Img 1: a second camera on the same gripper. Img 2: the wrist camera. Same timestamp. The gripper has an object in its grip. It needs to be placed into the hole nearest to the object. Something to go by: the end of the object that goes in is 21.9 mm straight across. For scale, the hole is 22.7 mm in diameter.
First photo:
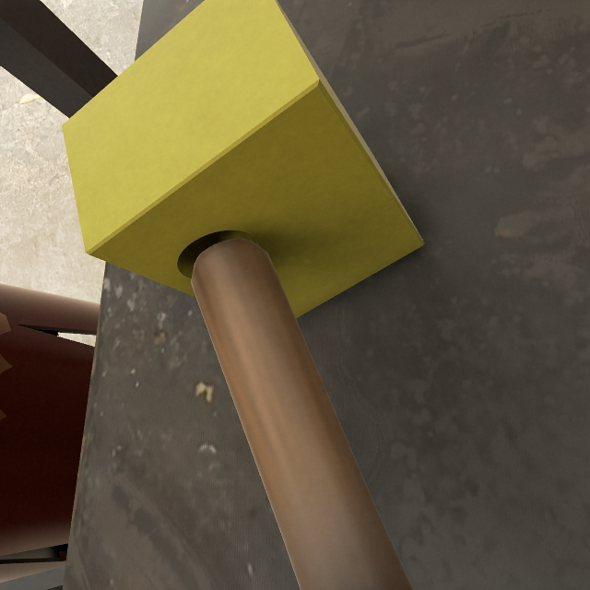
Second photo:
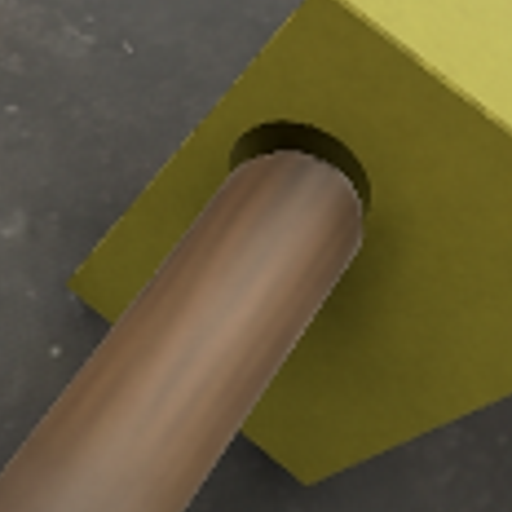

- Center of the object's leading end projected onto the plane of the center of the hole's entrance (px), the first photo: (224, 252)

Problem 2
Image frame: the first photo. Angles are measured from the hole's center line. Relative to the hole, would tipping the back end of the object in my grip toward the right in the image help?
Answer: No

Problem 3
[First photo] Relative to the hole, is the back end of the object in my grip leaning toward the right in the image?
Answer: Yes
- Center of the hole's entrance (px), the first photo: (218, 256)
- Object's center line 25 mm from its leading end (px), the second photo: (228, 301)
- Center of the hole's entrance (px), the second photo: (296, 183)

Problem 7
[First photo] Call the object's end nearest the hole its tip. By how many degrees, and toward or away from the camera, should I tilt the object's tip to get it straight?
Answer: 3.7 degrees, away from the camera.
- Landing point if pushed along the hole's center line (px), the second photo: (308, 190)
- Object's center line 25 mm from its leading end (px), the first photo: (257, 337)

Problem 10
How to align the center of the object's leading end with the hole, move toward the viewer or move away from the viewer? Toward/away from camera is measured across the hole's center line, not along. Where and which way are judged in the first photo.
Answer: Away

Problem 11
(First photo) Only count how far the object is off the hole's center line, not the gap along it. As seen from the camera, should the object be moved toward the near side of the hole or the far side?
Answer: far
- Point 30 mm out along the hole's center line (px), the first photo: (251, 354)
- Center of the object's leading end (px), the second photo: (305, 194)
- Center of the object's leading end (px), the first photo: (225, 255)
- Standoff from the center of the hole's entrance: 1.2 mm

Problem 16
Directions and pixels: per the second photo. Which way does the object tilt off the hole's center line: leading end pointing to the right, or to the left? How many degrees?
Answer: 0.6 deg right

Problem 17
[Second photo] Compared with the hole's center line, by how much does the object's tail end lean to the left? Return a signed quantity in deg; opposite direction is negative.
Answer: 0.6

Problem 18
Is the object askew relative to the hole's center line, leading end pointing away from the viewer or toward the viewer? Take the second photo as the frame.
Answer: Toward
